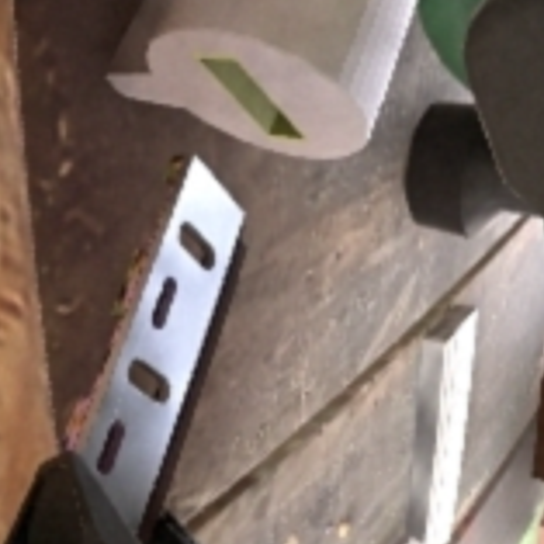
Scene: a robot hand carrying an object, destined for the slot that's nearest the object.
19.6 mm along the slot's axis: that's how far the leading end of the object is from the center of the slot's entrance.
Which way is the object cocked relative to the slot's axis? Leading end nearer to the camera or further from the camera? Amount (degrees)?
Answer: 12° further
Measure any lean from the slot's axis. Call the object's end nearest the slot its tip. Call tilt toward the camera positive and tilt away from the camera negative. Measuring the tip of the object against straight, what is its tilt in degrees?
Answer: -12°
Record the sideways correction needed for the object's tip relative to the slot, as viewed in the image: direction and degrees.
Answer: Right, 4°
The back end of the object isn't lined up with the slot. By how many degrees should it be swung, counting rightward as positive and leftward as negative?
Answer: -4°
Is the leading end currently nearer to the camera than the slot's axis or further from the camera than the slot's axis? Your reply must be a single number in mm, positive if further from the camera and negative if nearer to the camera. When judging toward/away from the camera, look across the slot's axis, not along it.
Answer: -0.4
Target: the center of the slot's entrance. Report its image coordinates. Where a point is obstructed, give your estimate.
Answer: [254, 100]
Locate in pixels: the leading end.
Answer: [215, 191]
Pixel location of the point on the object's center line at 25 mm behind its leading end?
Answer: [172, 315]
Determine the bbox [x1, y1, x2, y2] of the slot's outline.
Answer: [198, 58, 304, 138]
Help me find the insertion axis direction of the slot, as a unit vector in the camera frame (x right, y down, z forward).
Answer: [0.40, -0.85, 0.35]
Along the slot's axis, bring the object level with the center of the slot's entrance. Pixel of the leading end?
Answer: [255, 100]
